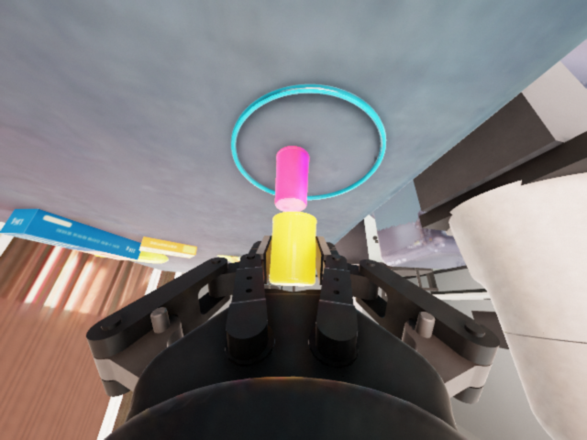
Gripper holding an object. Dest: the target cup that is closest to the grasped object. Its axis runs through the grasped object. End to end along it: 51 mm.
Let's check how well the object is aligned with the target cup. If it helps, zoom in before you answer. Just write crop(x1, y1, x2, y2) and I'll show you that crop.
crop(250, 190, 390, 330)
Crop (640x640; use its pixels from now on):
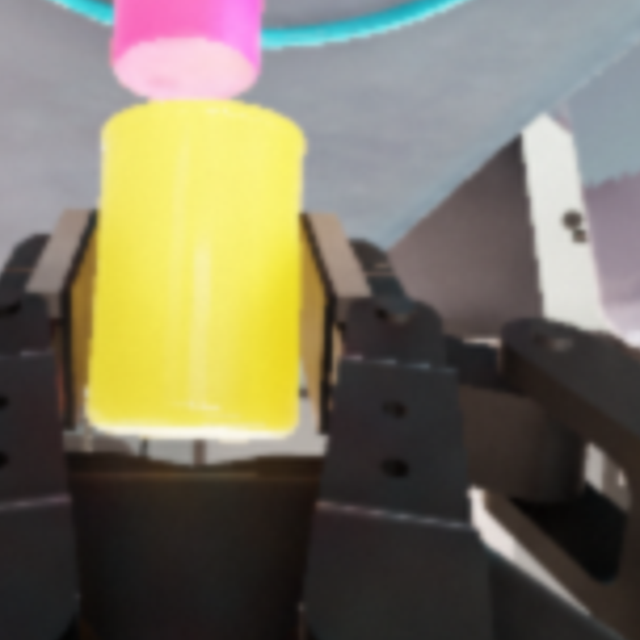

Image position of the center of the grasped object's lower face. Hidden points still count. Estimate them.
(202, 141)

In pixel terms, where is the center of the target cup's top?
(185, 76)

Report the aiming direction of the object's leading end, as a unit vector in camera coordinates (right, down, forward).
[0.04, -0.92, 0.39]

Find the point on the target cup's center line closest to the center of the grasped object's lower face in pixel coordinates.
(182, 143)

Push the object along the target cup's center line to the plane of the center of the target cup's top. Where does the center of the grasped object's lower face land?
(205, 73)

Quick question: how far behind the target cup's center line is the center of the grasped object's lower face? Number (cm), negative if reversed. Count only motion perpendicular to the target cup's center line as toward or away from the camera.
-0.13

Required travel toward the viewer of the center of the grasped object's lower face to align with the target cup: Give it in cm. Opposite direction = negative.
-0.13

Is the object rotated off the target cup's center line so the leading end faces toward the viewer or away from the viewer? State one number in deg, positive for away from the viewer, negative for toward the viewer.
-1

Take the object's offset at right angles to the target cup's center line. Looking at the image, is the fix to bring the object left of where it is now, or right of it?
The fix is to bring it left.

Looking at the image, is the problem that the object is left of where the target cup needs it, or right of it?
It's right of it.
